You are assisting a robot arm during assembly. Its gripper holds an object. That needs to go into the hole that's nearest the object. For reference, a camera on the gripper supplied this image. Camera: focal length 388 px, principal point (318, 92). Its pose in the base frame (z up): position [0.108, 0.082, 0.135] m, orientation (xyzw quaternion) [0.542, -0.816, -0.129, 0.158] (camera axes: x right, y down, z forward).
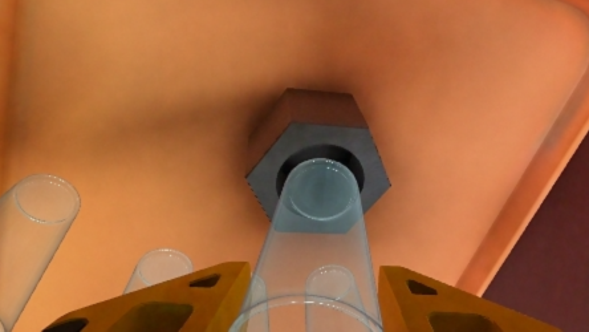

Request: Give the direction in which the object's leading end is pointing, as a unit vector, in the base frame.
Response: [-0.10, -0.15, -0.98]

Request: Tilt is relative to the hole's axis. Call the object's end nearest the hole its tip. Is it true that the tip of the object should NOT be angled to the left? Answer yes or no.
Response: no

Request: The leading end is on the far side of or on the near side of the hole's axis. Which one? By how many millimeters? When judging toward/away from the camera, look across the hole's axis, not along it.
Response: Far side, 0.1 mm

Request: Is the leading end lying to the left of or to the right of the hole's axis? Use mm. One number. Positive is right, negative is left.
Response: -0.2

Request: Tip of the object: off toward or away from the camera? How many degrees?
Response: Away, 4°

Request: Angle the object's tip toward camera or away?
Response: toward

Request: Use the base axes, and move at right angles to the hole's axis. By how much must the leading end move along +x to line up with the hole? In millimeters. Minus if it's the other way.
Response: 0.0

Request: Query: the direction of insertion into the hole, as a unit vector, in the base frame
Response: [0.00, 0.00, -1.00]

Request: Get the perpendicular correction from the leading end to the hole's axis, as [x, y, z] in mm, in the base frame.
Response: [0.0, -0.2, 0.0]

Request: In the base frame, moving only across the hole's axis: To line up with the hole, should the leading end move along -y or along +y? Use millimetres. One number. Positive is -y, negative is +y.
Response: 0.2

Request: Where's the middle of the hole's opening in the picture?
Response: (320, 182)

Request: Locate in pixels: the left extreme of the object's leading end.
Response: (285, 194)

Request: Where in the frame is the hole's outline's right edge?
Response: (364, 173)

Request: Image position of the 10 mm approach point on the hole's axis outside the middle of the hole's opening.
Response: (324, 202)

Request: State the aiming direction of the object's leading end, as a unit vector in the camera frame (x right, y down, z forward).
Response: [0.06, -0.35, 0.93]

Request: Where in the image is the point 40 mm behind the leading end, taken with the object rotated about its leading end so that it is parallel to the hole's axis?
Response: (344, 300)

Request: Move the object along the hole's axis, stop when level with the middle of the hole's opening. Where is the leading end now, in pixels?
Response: (320, 183)
